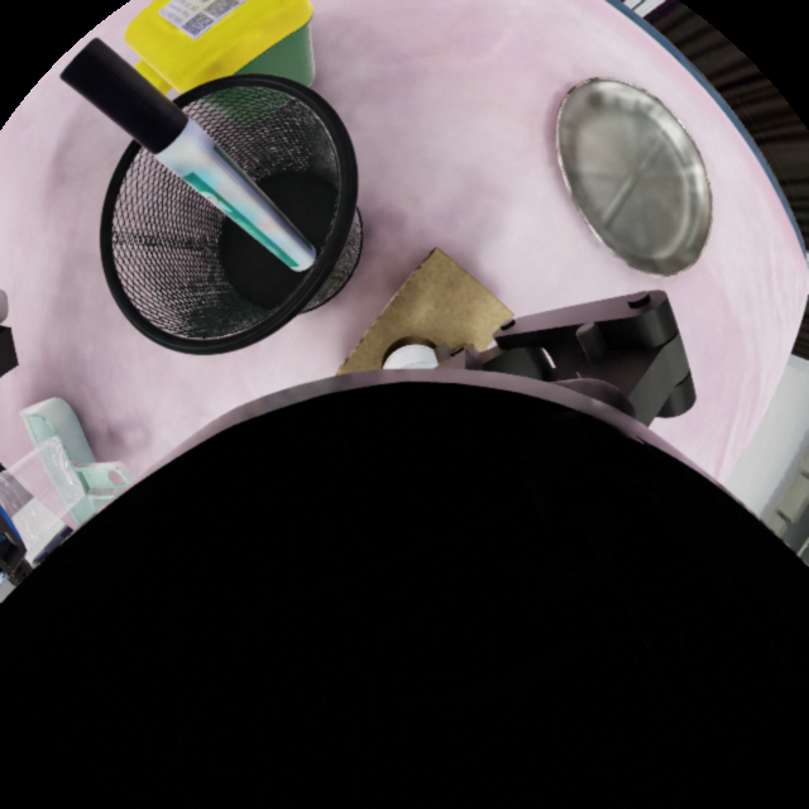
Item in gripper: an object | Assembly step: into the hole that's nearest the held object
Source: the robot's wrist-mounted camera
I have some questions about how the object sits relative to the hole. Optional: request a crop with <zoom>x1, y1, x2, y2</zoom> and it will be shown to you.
<zoom>340, 290, 470, 420</zoom>
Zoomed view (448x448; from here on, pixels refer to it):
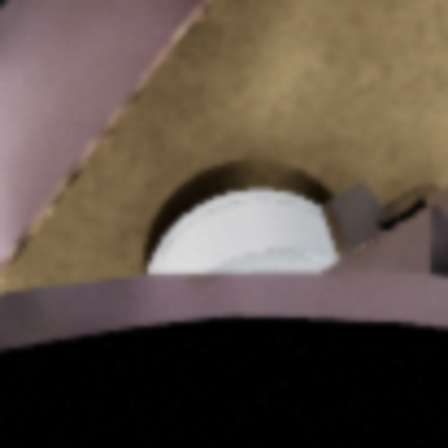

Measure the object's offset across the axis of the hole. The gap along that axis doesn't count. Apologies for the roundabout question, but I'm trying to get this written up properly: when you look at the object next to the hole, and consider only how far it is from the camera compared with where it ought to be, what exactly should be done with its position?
Move it closer to the camera

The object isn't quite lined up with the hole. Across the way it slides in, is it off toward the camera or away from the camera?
away
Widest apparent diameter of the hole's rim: 217 px
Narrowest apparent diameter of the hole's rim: 208 px
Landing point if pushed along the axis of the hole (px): (252, 282)

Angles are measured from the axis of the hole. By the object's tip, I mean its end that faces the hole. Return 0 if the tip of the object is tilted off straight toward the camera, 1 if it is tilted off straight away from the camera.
0

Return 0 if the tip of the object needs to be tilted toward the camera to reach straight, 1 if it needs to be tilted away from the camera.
1
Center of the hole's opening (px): (251, 267)
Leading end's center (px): (255, 291)
